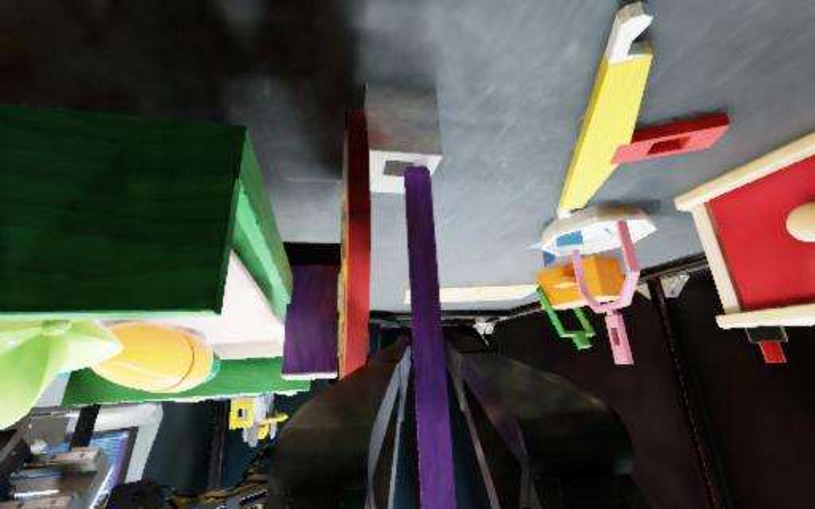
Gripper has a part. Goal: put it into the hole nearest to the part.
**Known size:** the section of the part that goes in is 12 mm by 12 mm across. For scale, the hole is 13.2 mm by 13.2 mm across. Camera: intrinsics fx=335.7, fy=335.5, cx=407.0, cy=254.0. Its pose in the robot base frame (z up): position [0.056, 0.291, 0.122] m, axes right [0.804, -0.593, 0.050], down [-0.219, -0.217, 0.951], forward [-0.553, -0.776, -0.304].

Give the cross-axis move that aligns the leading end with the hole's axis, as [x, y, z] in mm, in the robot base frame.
[-6.1, 6.3, 0.0]

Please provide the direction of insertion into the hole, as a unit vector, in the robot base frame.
[0.00, 0.00, -1.00]

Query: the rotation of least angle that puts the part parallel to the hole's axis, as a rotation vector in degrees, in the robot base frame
[-2, 1, 0]

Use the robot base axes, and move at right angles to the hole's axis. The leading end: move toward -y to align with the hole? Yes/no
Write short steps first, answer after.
Move to the right ≈ -8.6 mm, along [0.82, -0.57, 0.00]
Move further from the camera ≈ -1.7 mm, along [-0.57, -0.82, 0.00]
y: -8.6 × -0.57 + -1.7 × -0.82 = 6.3 mm
Answer: no

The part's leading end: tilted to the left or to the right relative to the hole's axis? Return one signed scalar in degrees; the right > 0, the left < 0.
0

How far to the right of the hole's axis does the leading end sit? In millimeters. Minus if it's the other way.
8.6

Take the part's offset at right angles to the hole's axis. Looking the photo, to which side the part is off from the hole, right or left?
Right

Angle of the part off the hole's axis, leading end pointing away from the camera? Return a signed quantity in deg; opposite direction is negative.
-2

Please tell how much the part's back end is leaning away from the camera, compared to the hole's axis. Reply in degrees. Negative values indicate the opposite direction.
2

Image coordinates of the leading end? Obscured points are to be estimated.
(416, 170)

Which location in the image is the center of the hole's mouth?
(398, 168)

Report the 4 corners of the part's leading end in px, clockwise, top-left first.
(405, 165), (427, 164), (427, 175), (406, 176)

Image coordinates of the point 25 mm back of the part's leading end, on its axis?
(419, 220)

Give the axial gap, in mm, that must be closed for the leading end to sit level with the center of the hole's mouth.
0.5 mm

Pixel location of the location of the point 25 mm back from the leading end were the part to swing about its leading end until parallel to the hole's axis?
(419, 219)

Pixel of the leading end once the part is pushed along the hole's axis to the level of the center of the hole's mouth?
(416, 169)

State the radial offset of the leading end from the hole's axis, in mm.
8.8 mm

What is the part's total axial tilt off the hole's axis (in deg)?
2°
